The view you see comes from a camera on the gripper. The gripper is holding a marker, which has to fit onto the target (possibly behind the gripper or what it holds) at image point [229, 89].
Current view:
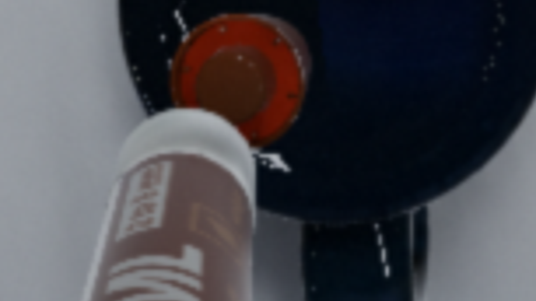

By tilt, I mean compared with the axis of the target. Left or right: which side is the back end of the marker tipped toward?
Right

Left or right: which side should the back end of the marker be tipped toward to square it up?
Left

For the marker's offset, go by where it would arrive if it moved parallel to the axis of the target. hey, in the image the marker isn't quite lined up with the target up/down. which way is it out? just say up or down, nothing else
down

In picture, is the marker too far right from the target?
No

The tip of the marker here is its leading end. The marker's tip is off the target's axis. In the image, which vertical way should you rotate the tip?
Down
